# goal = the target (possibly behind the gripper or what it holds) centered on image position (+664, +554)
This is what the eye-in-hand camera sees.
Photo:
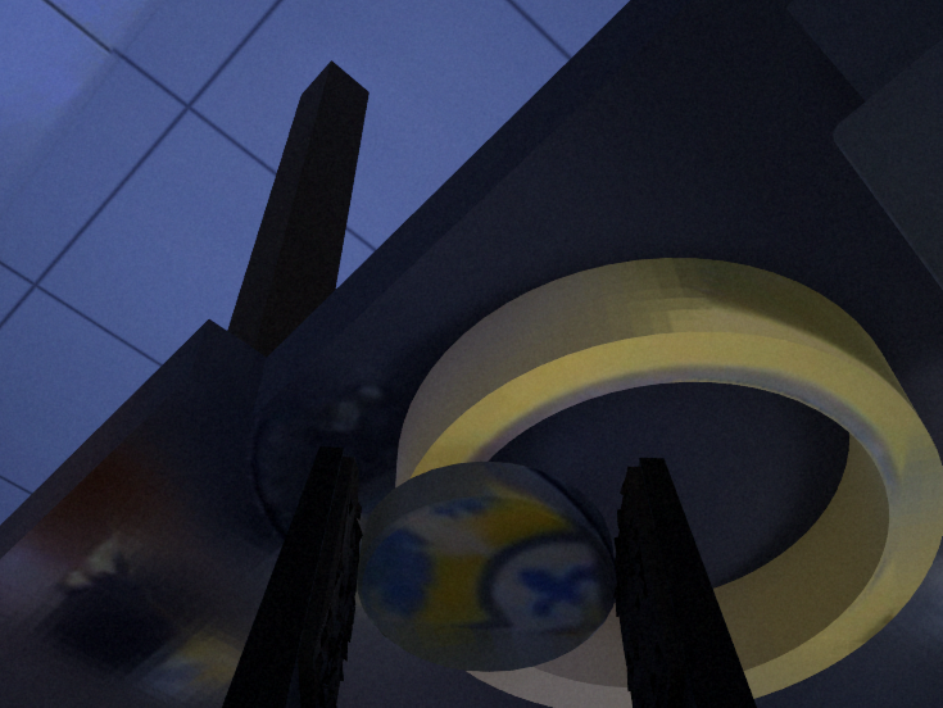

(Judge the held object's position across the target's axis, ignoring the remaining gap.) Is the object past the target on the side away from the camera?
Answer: No
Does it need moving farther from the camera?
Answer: Yes.
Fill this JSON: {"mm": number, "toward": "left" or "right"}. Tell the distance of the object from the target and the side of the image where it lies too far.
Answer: {"mm": 31.6, "toward": "left"}
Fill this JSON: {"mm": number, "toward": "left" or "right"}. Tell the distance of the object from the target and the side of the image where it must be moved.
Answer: {"mm": 31.6, "toward": "right"}
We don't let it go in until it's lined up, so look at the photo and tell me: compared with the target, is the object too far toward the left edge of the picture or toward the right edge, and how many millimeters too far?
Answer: Toward the left edge, 31.6 mm
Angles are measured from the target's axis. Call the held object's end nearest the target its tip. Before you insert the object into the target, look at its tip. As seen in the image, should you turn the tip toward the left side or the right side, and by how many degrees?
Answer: The left side, 1.8 degrees
